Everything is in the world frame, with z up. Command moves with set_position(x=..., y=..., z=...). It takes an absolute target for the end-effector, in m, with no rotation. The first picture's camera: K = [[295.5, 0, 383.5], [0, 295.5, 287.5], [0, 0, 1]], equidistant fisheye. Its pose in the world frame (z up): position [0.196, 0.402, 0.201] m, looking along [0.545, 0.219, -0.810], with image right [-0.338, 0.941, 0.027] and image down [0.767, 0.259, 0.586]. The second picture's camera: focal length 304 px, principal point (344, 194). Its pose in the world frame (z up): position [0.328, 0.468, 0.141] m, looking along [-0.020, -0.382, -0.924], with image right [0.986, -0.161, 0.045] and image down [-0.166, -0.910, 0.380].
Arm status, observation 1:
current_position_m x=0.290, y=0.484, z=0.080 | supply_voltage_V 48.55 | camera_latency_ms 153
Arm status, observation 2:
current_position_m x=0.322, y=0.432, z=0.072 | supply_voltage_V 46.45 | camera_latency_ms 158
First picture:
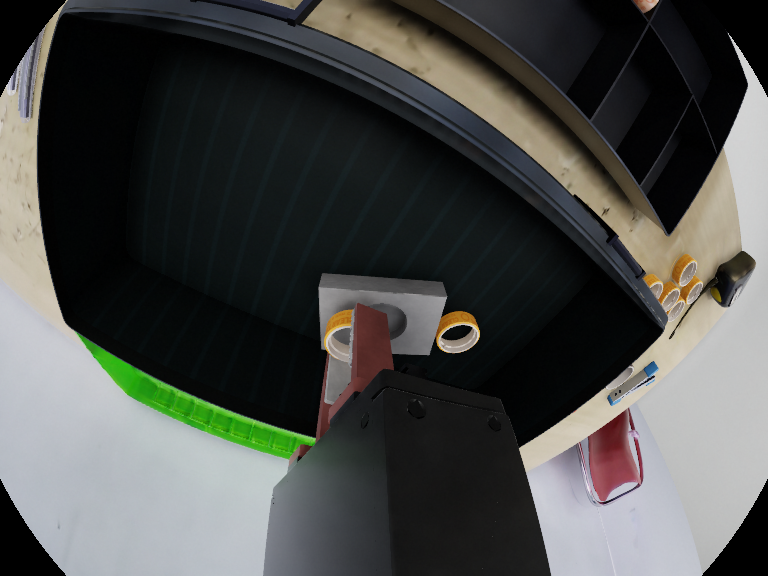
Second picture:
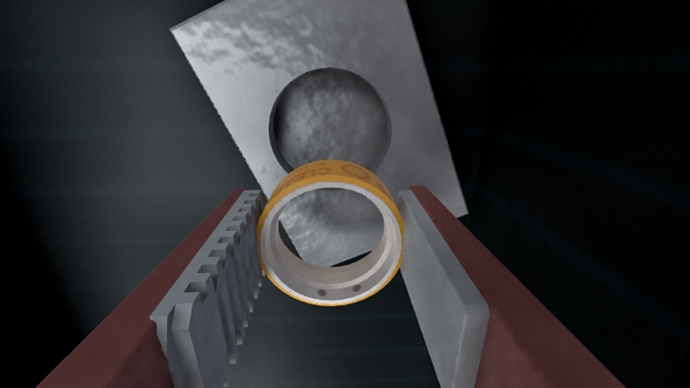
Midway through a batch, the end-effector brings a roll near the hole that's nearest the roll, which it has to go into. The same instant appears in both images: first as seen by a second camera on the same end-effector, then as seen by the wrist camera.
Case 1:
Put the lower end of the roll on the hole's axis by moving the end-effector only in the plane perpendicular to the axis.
set_position(x=0.325, y=0.452, z=0.072)
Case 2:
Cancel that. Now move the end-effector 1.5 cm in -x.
set_position(x=0.307, y=0.432, z=0.072)
